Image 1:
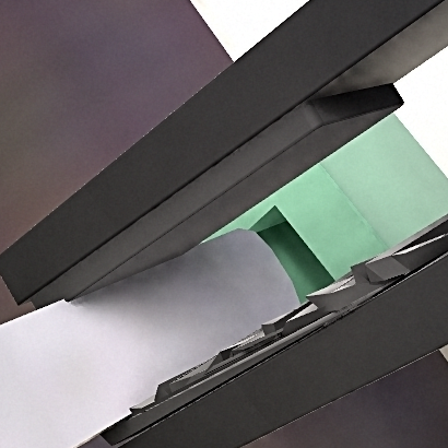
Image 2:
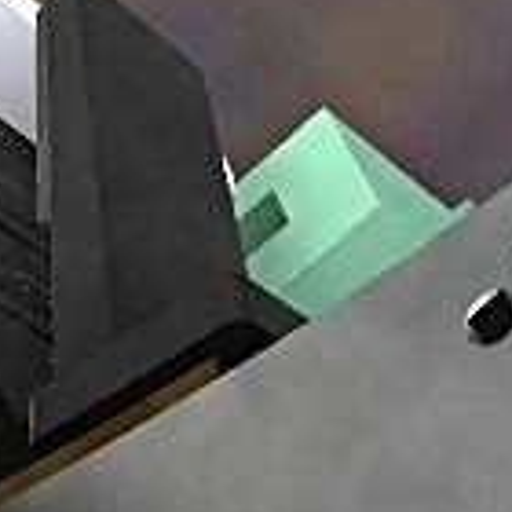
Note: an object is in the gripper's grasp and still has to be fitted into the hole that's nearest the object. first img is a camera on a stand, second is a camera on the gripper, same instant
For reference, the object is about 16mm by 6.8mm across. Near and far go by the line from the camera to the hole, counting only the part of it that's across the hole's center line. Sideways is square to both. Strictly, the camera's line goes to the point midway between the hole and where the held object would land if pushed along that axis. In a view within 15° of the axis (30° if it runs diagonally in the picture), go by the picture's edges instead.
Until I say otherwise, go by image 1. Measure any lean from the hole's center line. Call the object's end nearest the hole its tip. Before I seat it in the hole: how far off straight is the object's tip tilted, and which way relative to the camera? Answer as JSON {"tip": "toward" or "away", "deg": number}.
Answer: {"tip": "toward", "deg": 4}
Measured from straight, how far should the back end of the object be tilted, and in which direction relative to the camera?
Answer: 4°, toward the camera
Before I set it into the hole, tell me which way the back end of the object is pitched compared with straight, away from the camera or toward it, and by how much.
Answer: Away from the camera by 4°
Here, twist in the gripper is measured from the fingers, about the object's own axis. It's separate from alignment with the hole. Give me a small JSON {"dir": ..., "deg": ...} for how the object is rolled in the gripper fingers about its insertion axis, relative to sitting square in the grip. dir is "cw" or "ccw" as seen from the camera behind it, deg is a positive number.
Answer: {"dir": "ccw", "deg": 2}
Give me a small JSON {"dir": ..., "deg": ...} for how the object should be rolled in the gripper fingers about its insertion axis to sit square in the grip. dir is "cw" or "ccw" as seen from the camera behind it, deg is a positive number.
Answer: {"dir": "cw", "deg": 2}
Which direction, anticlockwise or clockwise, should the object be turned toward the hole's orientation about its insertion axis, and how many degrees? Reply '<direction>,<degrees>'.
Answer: anticlockwise,7
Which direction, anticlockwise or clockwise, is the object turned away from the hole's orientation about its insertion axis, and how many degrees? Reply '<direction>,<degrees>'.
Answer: clockwise,7
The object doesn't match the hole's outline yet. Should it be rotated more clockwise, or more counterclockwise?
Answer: It should be rotated more counterclockwise.
